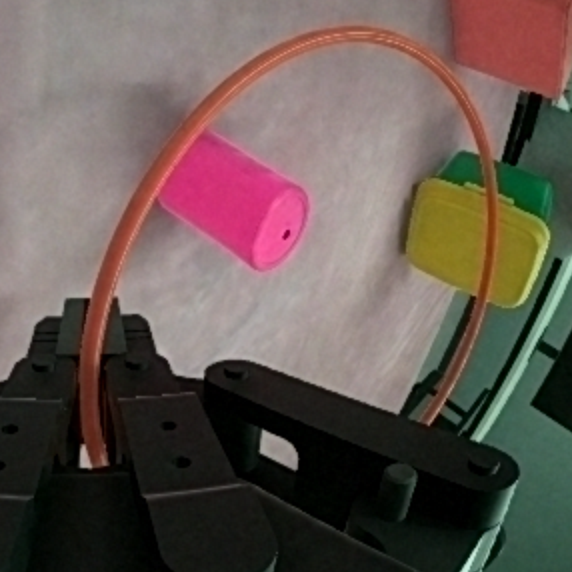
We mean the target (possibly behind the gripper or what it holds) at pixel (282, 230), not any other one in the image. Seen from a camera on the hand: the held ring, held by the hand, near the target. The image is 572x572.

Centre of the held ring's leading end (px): (342,319)
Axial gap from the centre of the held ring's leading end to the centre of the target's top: 32.5 mm
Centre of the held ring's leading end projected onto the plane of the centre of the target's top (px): (252,261)

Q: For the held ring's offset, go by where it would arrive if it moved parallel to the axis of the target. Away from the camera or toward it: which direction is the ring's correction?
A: Away from the camera.

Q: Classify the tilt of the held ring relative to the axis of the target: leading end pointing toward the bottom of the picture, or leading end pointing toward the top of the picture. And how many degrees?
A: Down, 5 degrees

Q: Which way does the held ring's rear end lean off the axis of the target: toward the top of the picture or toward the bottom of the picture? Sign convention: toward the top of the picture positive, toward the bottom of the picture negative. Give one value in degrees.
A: 5

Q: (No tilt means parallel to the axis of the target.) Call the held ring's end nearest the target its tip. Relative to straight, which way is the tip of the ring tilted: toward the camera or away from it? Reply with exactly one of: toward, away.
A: away
